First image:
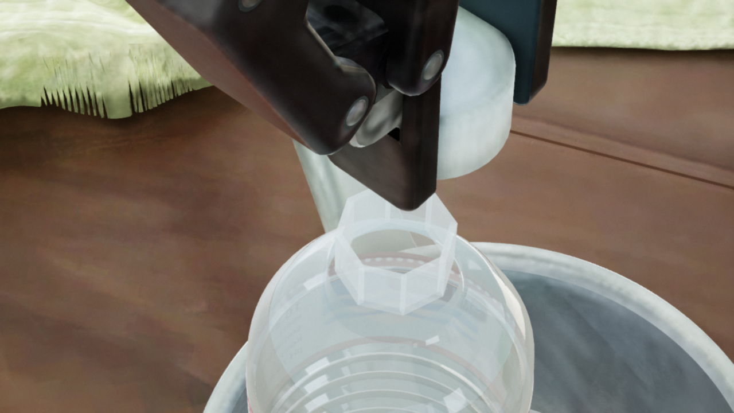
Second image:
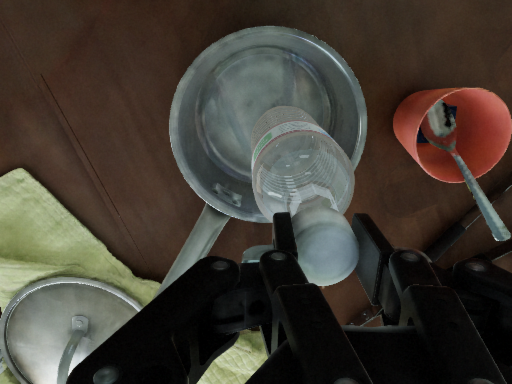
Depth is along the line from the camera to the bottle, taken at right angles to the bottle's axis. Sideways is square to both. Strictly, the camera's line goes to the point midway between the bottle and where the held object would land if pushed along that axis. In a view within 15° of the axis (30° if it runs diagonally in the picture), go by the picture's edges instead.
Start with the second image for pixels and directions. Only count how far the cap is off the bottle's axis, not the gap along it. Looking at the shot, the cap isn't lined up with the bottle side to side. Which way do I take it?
Right

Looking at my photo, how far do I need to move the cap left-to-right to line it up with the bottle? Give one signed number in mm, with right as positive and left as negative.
+3.5 mm

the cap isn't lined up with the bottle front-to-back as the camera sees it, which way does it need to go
back, away from the camera

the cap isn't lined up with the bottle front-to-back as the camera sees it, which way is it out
forward, toward the camera
